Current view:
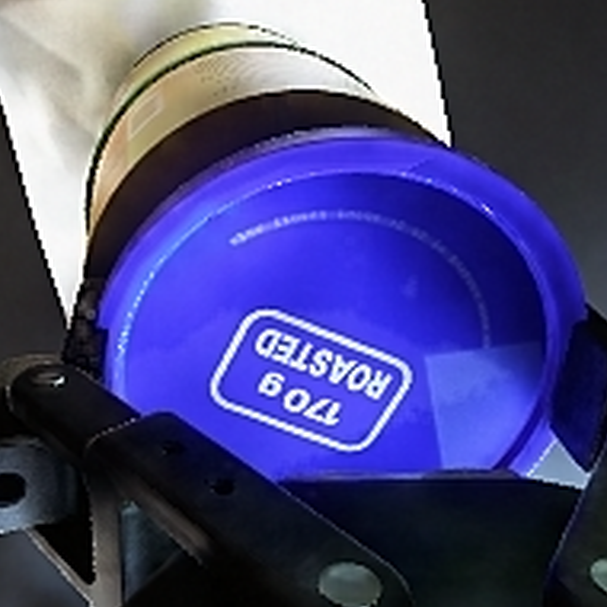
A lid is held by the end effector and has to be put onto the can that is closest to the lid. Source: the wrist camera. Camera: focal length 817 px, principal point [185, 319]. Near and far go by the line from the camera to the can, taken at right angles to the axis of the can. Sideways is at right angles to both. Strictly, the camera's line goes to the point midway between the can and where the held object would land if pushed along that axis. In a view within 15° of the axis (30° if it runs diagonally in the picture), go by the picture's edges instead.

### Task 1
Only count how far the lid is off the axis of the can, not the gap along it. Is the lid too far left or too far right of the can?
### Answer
right
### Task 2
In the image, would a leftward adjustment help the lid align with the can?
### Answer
Yes
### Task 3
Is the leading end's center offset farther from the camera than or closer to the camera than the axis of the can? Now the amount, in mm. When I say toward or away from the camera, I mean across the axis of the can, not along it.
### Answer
Farther, 6.6 mm
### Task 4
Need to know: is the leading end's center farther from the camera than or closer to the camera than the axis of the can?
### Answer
Farther
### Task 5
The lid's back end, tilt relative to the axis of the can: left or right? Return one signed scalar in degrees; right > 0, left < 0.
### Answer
-3
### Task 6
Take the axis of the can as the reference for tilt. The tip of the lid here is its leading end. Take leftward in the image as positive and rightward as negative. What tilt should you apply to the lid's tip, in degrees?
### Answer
3°
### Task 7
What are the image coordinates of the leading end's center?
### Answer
[329, 362]
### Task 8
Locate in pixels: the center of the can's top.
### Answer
[289, 299]
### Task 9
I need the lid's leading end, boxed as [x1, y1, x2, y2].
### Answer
[92, 126, 569, 543]
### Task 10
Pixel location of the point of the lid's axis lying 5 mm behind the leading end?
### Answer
[334, 376]
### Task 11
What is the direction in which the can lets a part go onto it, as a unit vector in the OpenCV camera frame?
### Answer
[-0.06, -0.43, 0.90]
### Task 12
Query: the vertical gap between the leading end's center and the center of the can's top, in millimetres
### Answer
17.2 mm
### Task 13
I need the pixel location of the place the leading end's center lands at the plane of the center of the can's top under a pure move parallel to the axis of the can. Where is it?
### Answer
[310, 321]
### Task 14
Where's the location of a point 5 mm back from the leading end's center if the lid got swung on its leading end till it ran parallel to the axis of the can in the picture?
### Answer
[335, 375]
